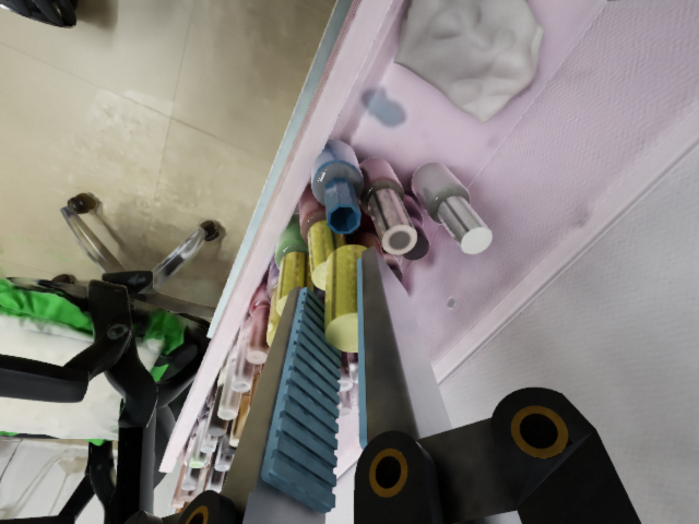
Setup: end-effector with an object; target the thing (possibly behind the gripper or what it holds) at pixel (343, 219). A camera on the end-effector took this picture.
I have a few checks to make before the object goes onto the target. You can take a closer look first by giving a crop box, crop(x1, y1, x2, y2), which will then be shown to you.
crop(220, 150, 430, 360)
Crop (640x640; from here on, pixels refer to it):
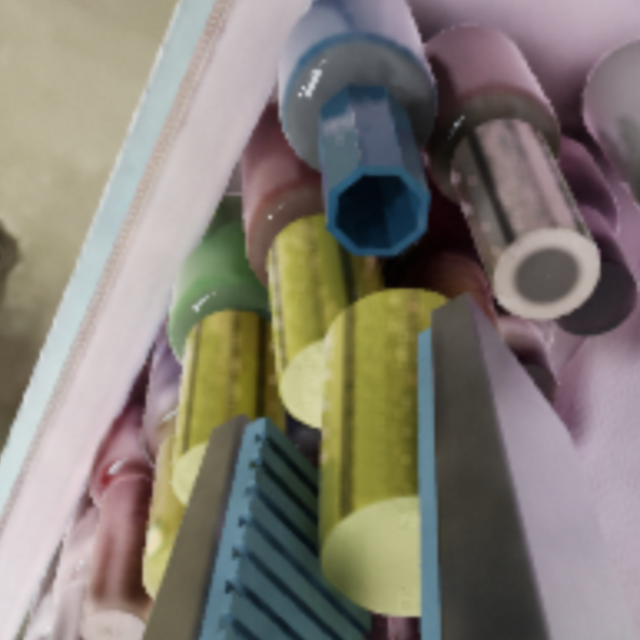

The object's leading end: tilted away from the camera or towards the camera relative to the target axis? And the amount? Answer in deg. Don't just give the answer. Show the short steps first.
Leading end at (403,349)
30 mm back along its center line: (413,524)
If it were straight, that would be at (432,512)
The difference has a component of 9.3 px away from the camera
At about 6.37 px/mm, that's 9.3 / 6.37 = 1.5 mm
Its back end leans asin(1.5 / 30) = 3° that way, so its leading end points towards the camera
Answer: Towards, 3°

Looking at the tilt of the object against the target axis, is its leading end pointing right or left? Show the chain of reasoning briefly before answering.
Leading end at (403,349)
30 mm back along its center line: (413,524)
If it were straight, that would be at (432,512)
The difference has a component of 20.6 px left
At about 9.14 px/mm, that's 20.6 / 9.14 = 2.3 mm
Its back end leans asin(2.3 / 30) = 4° that way, so its leading end points right
Answer: Right

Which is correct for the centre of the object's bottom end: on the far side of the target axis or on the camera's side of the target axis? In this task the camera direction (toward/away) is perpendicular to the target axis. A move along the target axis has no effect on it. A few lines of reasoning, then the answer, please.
Leading end at (403,349), target at (377,212)
Gap along the axis ≈ 25.9 mm
Pushed straight on, it lands at (385,250)
Its miss has a component of 38.8 px away from the camera
Scale that way ≈ 5.72 px/mm
Offset = 38.8 / 5.72 = 6.8 mm
Answer: Far side

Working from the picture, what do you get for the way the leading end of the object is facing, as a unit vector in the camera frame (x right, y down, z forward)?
[-0.03, -0.63, 0.77]
